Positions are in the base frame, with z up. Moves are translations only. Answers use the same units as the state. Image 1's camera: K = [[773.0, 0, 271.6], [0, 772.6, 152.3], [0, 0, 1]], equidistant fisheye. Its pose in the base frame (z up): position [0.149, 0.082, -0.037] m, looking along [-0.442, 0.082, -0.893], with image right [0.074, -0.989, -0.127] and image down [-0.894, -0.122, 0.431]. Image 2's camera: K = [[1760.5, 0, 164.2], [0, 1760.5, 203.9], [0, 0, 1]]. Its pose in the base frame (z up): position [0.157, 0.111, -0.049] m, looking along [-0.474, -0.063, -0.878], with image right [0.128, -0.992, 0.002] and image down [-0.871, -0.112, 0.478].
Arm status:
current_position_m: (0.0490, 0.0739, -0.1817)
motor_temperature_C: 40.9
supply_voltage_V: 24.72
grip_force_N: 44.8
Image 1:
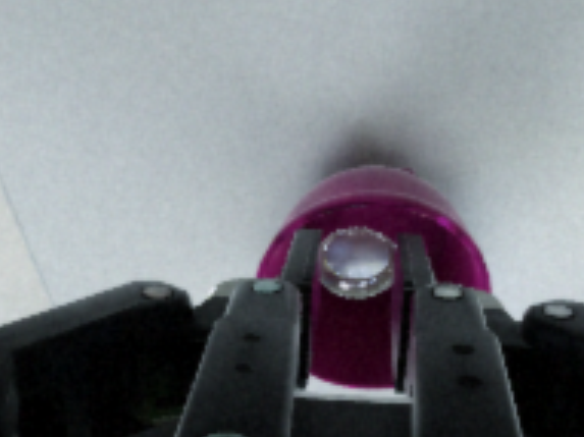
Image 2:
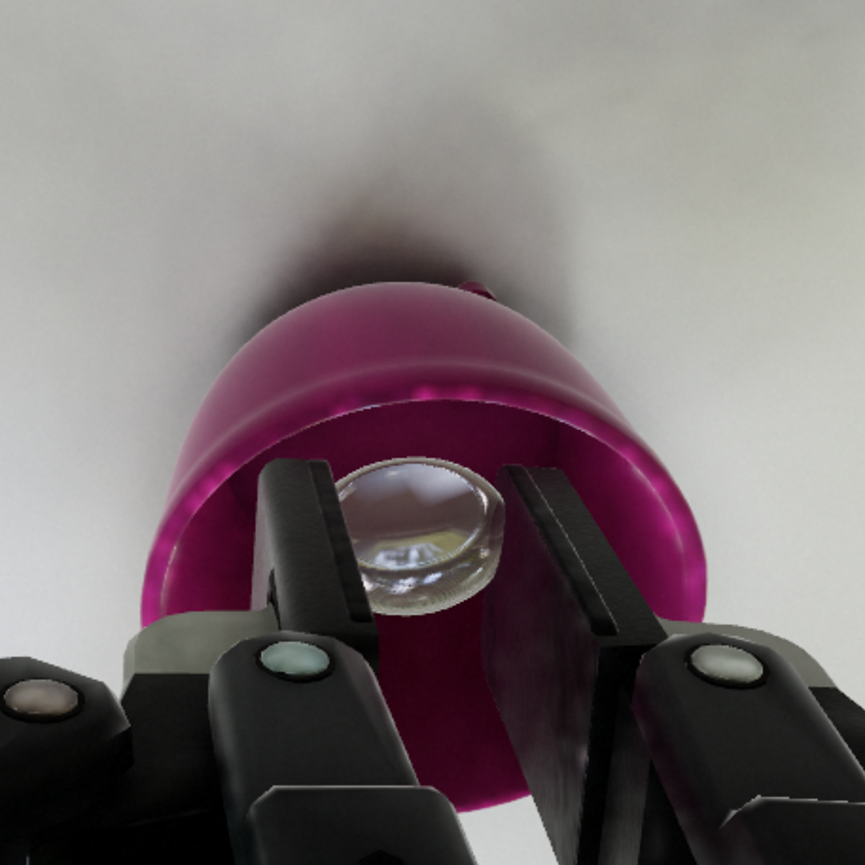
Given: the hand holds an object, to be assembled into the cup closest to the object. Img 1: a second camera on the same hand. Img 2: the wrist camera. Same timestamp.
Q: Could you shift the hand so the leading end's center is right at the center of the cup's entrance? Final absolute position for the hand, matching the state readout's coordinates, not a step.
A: (0.0328, 0.0683, -0.1859)

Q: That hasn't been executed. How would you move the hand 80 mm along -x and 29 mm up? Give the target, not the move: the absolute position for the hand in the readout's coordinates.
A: (-0.0310, 0.0739, -0.1527)

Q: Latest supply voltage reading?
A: 24.72 V
